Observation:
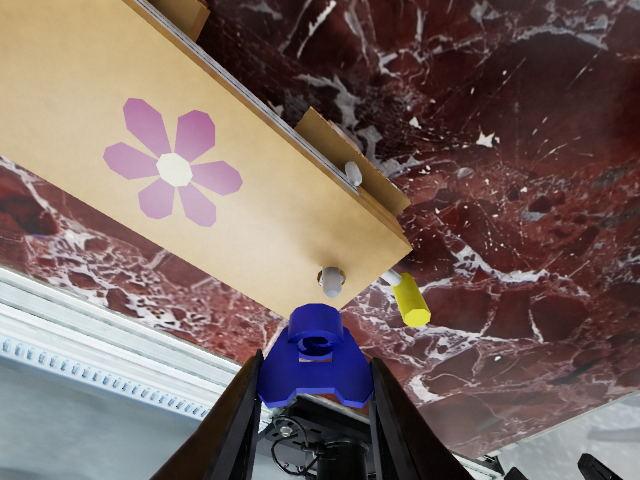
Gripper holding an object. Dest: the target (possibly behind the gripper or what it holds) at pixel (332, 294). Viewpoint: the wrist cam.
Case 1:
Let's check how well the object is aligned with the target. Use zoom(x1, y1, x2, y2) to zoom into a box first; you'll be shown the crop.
zoom(250, 260, 400, 410)
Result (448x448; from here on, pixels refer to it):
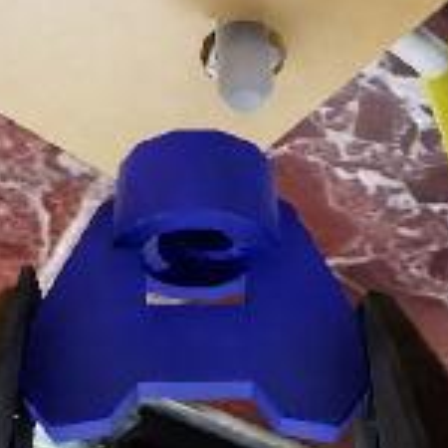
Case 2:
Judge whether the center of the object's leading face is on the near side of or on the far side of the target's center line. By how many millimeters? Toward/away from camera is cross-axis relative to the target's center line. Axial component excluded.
near side, 1 mm
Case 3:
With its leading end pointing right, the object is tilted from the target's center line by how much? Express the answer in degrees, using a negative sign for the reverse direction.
0
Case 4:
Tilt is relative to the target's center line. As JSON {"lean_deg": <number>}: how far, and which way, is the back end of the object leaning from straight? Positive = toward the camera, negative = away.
{"lean_deg": -9}
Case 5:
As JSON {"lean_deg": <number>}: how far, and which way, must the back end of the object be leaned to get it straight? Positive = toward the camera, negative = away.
{"lean_deg": 9}
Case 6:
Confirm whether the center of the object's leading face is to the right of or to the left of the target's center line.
left
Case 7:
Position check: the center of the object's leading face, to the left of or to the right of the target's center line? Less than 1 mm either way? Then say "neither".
left
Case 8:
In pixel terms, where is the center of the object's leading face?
(196, 174)
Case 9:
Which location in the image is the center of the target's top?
(246, 101)
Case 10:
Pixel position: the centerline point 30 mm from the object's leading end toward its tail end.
(195, 415)
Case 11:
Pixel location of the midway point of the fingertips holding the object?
(196, 337)
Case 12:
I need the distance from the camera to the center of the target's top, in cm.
12.3 cm
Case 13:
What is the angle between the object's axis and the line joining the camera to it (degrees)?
56°
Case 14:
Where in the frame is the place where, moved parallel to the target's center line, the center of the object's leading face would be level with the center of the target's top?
(197, 99)
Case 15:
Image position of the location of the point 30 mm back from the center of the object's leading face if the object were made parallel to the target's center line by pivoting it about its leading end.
(193, 395)
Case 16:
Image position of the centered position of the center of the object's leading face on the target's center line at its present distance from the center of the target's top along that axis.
(250, 177)
